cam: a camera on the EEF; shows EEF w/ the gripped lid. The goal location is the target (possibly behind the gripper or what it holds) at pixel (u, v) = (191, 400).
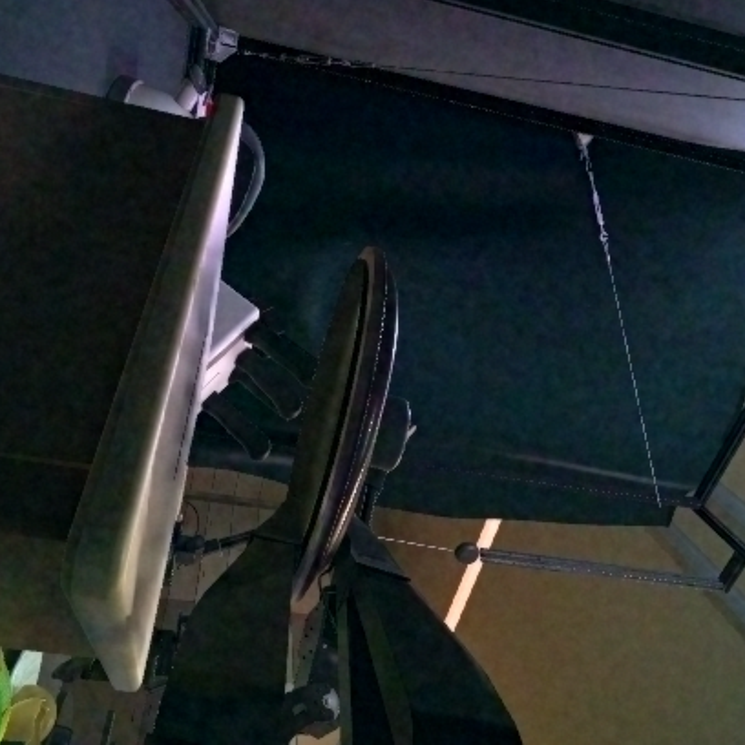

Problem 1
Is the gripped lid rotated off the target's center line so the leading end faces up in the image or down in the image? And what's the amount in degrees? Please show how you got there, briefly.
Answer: Leading end at (317, 409)
30 mm back along its center line: (399, 430)
If it were straight, that would be at (398, 421)
The difference has a component of 8.7 px down in the image
At about 2.85 px/mm, that's 8.7 / 2.85 = 3.1 mm
Its rear end leans asin(3.1 / 30) = 6° that way, so its leading end points up in the image
So: up, 6°
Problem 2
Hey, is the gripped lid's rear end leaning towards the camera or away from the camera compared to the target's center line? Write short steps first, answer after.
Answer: Leading end at (317, 409)
30 mm back along its center line: (399, 430)
If it were straight, that would be at (398, 421)
The difference has a component of 2.4 px towards the camera
At about 0.95 px/mm, that's 2.4 / 0.95 = 2.5 mm
Its rear end leans asin(2.5 / 30) = 5° that way, so its leading end points away from the camera
So: towards
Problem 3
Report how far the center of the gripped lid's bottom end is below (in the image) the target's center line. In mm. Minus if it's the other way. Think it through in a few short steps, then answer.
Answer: Leading end at (317, 409), target at (191, 400)
Gap along the axis ≈ 43.9 mm
Pushed straight on, it lands at (193, 390)
Its miss has a component of 10.2 px up in the image
Scale that way ≈ 2.97 px/mm
Offset = 10.2 / 2.97 = 3.4 mm
So: -3.4
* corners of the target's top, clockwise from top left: (246, 89), (210, 351), (139, 695), (120, 587)
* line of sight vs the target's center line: 87°
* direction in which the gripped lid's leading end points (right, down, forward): [-0.97, -0.26, -0.01]
